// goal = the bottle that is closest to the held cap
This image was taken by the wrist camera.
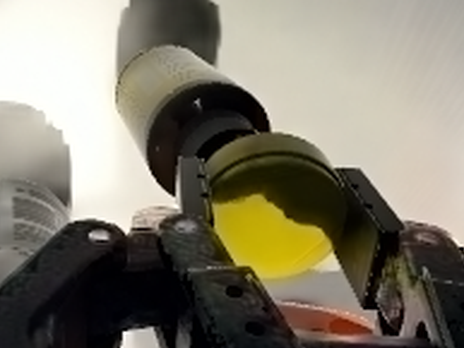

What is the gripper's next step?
Swing the held cap's rear end 13° to the right and 9° toward the top of the picture, pivoting on its leading end. Shift the held cap 3.4 mm to the right and 7.6 mm toward the bottom of the picture. Then push it straight on.

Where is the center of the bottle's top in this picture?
[233, 171]

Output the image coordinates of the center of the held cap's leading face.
[264, 193]

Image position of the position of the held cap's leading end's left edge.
[194, 190]

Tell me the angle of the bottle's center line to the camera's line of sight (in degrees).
30

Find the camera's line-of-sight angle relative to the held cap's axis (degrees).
36

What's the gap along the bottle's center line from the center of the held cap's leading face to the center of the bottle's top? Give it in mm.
34.2 mm

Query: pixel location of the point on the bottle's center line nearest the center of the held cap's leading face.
[273, 216]

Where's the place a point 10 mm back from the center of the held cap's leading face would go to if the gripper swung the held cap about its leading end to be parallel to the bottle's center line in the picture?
[278, 209]
